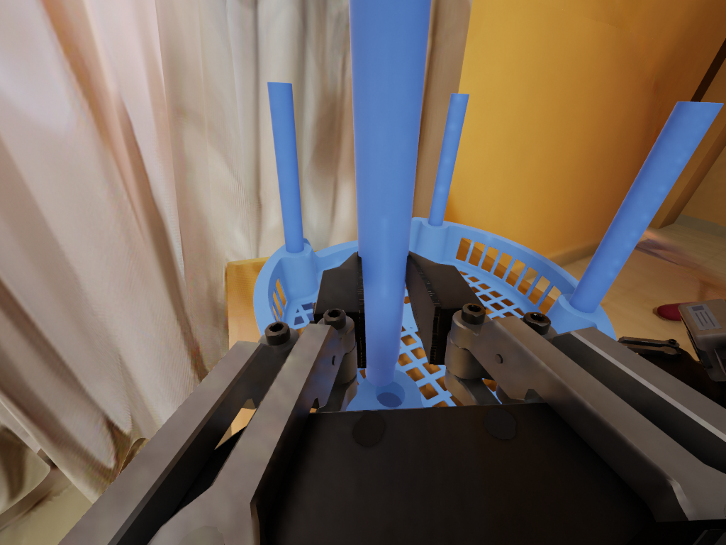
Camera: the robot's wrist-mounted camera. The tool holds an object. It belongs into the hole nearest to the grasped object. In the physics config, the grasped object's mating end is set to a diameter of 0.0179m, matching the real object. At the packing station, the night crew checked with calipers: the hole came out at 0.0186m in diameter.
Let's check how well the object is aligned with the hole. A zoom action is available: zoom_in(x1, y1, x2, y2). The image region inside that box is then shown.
zoom_in(330, 250, 510, 430)
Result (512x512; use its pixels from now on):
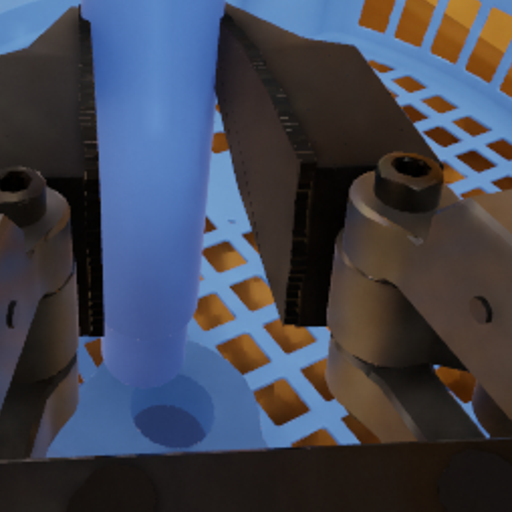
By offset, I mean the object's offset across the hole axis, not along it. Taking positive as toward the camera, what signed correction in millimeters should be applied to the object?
+1.8 mm
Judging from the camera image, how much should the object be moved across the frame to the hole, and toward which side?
7.8 mm toward the right
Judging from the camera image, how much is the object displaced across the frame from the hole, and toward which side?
7.8 mm toward the left
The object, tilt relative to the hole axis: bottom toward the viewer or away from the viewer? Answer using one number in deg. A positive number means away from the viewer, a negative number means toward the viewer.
6
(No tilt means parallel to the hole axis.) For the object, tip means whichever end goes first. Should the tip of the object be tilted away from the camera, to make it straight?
No
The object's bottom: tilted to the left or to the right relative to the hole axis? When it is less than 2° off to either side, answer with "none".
right
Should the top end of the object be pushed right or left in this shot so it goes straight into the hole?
Right.
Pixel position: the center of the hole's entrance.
(172, 408)
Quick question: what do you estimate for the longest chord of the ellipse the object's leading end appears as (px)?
83
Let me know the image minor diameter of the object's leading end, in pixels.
74
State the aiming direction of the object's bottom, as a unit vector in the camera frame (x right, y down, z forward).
[0.02, 0.79, 0.61]
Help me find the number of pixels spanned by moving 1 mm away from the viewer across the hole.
4.0
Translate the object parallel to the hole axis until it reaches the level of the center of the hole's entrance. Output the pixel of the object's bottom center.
(138, 395)
